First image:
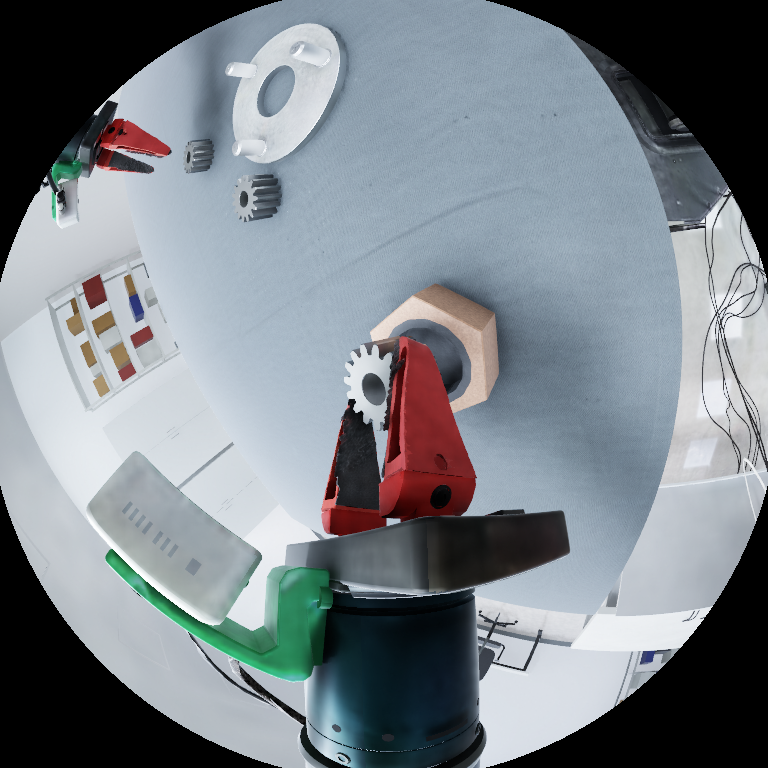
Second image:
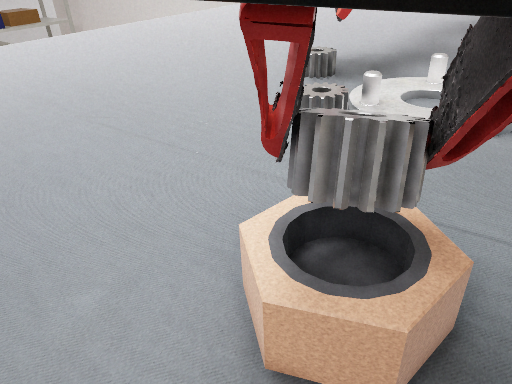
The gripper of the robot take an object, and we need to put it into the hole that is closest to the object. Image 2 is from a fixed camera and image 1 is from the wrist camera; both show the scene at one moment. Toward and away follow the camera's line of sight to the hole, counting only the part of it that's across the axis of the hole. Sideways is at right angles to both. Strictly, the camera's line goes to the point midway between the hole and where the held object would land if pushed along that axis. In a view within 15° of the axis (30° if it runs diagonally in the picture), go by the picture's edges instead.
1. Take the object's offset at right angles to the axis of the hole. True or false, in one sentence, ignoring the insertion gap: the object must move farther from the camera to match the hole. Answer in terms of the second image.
False, it must not move farther from the camera.
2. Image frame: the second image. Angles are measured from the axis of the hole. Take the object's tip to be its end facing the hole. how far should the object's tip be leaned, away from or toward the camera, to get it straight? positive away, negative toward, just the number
+16°
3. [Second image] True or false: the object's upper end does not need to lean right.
true
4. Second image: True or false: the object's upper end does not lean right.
false
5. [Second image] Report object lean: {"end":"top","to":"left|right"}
{"end":"top","to":"right"}
